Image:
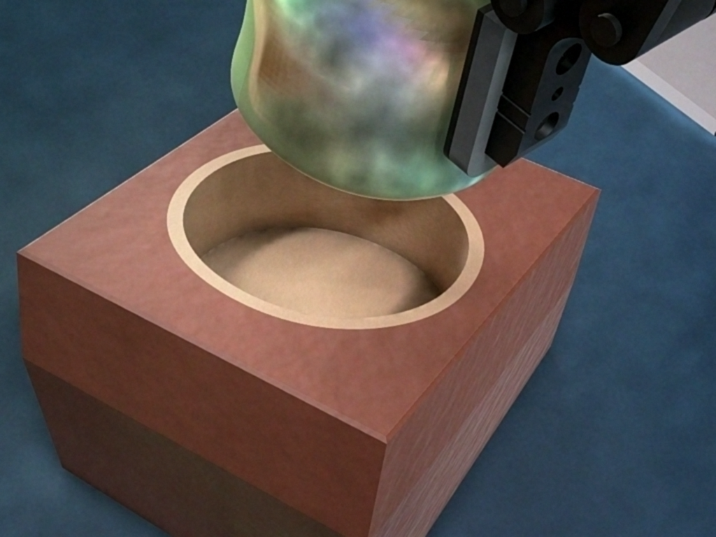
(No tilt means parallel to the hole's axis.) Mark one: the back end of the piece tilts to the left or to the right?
right

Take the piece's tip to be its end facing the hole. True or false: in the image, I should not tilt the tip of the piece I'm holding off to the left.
True

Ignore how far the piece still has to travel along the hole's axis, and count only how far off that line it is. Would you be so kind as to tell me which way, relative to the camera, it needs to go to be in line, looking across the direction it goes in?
Toward the camera

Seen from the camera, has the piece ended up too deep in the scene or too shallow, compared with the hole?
Too deep

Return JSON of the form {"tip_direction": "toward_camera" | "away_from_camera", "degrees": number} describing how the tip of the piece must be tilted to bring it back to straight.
{"tip_direction": "toward_camera", "degrees": 7.7}

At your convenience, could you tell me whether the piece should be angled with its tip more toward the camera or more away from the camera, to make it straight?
Toward

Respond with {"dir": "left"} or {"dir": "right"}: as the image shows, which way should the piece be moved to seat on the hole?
{"dir": "left"}
